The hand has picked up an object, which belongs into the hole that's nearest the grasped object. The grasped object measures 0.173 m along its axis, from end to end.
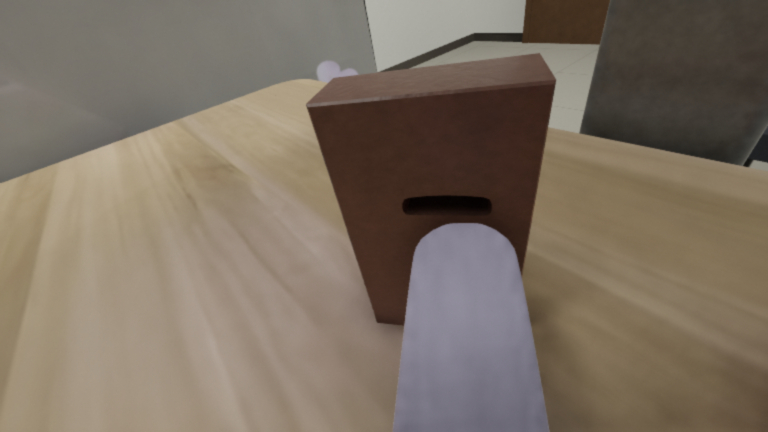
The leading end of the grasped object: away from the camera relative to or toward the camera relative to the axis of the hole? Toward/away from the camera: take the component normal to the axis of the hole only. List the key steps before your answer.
Leading end at (465,225), hole at (445,205)
Gap along the axis ≈ 13.4 mm
Pushed straight in, it lands at (466,190)
Its miss has a component of 16.4 px toward the camera
Scale that way ≈ 3.1 px/mm
Offset = 16.4 / 3.1 = 5.3 mm
Answer: toward

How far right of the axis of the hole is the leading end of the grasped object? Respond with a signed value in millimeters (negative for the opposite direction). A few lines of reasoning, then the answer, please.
Leading end at (465,225), hole at (445,205)
Gap along the axis ≈ 13.4 mm
Pushed straight in, it lands at (466,190)
Its miss has a component of 20.0 px right
Scale that way ≈ 3.97 px/mm
Offset = 20.0 / 3.97 = 5.0 mm
Answer: 5.0

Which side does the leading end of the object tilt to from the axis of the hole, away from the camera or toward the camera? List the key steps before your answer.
If it were straight, the object would be seen about 42° from end-on
It's seen about 37° from end-on
Its tail end leans 42 - 37 = 5° toward the camera, so its leading end points away from the camera
Answer: away
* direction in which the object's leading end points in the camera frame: [0.22, -0.58, 0.78]
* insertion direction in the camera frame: [0.21, -0.64, 0.74]
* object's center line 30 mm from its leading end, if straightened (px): (461,360)
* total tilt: 4 degrees
